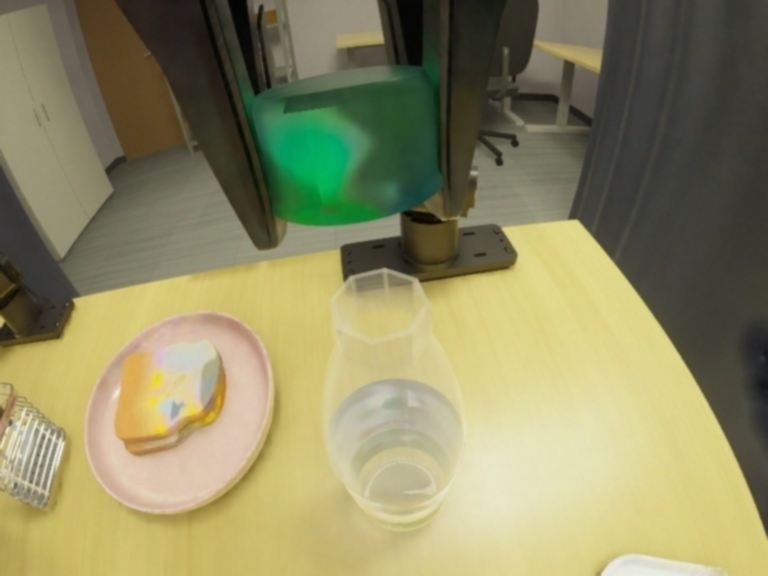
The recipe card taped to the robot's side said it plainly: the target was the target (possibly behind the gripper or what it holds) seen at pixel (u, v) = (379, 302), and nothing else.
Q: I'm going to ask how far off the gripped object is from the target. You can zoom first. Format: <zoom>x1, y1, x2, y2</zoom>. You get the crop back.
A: <zoom>120, 70, 580, 530</zoom>
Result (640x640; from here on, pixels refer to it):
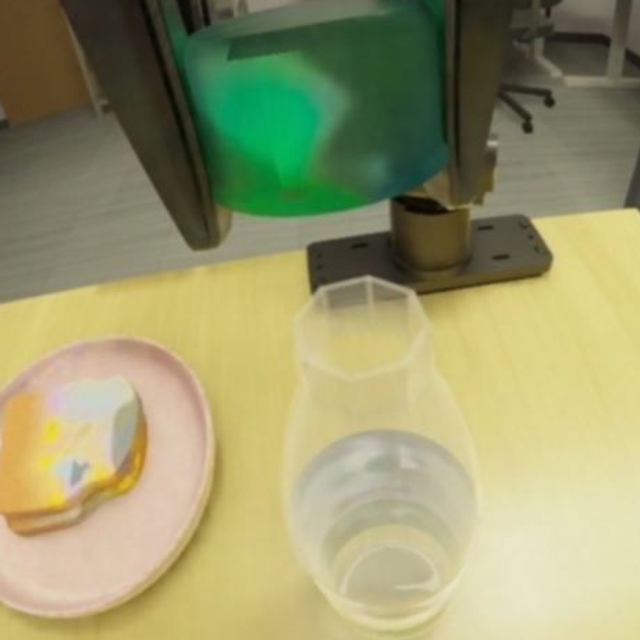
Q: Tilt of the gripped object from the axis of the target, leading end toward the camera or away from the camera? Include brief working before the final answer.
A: Leading end at (327,153)
10 mm back along its center line: (314,79)
If it were straight, that would be at (318,81)
The difference has a component of 2.7 px away from the camera
At about 2.72 px/mm, that's 2.7 / 2.72 = 1.0 mm
Its rear end leans asin(1.0 / 10) = 6° that way, so its leading end points toward the camera
=> Toward
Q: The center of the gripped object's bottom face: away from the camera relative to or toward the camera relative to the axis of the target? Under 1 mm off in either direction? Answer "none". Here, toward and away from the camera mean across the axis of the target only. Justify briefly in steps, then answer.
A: Leading end at (327,153), target at (360,323)
Gap along the axis ≈ 34.6 mm
Pushed straight on, it lands at (351,332)
Its miss has a component of 7.5 px toward the camera
Scale that way ≈ 4.26 px/mm
Offset = 7.5 / 4.26 = 1.8 mm
=> Toward
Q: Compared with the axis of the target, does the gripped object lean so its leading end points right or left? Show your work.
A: Leading end at (327,153)
10 mm back along its center line: (314,79)
If it were straight, that would be at (318,81)
The difference has a component of 3.3 px left
At about 8.41 px/mm, that's 3.3 / 8.41 = 0.4 mm
Its rear end leans asin(0.4 / 10) = 2° that way, so its leading end points right
=> Right
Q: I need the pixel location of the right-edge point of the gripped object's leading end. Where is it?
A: (449,136)
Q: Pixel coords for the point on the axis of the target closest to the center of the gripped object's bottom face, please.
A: (340,145)
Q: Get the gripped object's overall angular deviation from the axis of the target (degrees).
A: 6 degrees
